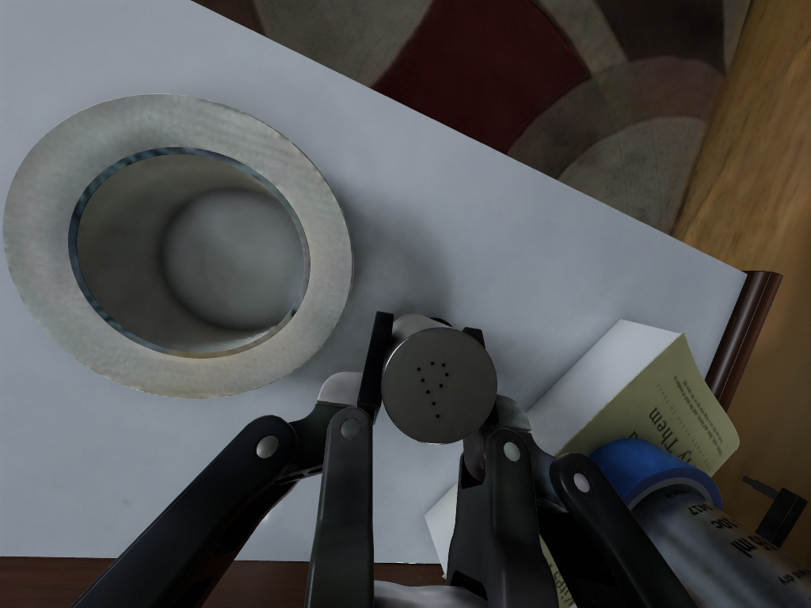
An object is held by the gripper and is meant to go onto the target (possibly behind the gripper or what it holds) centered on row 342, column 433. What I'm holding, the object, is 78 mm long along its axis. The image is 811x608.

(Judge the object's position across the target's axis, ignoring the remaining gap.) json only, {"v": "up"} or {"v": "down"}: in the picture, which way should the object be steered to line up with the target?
{"v": "down"}
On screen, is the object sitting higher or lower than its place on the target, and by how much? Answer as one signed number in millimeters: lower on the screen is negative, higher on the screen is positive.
+5.0 mm
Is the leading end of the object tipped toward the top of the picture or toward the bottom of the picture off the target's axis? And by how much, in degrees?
Down, 7 degrees
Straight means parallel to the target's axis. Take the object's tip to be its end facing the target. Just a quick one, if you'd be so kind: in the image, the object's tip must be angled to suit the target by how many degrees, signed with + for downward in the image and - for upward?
-7°
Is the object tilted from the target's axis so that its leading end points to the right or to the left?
Right
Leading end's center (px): [413, 340]
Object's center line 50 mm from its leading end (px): [425, 360]
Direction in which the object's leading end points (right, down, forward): [-0.06, -0.01, 1.00]
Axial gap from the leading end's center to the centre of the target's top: 8.4 mm
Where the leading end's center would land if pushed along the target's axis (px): [410, 336]
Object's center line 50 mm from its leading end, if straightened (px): [442, 375]
